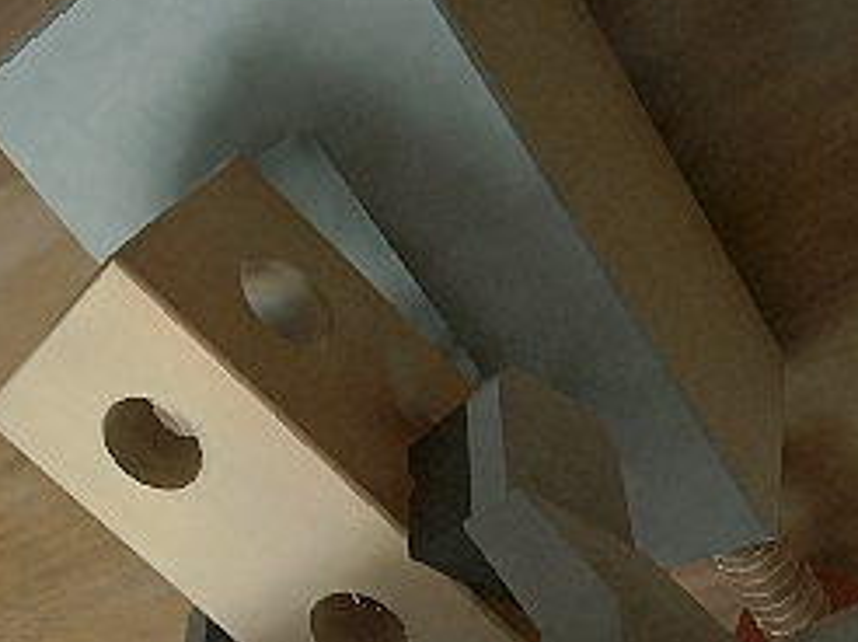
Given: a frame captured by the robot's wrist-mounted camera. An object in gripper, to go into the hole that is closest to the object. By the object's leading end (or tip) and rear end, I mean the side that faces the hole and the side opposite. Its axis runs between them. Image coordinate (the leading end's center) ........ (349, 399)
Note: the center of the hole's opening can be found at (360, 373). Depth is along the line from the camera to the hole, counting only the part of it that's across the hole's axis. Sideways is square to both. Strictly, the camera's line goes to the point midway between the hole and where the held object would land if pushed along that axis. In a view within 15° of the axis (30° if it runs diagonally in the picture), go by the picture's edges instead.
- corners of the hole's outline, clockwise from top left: (136, 236), (305, 126), (573, 504), (402, 559)
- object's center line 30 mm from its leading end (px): (258, 541)
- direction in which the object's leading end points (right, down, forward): [0.31, -0.56, 0.77]

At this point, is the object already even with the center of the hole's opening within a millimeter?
no
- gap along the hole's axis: 8 mm
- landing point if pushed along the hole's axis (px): (368, 363)

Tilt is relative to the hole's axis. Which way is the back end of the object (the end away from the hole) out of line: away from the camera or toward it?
Toward it

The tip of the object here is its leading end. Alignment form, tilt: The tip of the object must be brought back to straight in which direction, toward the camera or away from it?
The tip must be brought back 4.4° toward the camera.

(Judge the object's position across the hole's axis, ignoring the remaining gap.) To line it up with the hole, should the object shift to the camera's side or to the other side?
the other side

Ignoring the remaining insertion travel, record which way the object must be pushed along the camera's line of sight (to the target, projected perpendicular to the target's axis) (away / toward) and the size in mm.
Away, 2 mm

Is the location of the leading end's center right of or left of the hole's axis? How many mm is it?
0 mm

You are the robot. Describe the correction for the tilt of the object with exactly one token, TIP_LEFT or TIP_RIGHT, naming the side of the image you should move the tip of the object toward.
TIP_LEFT

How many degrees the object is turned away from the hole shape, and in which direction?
12.9° counterclockwise

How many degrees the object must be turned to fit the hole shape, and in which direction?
12.9° clockwise
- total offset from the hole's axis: 2 mm
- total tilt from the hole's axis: 5.3 degrees
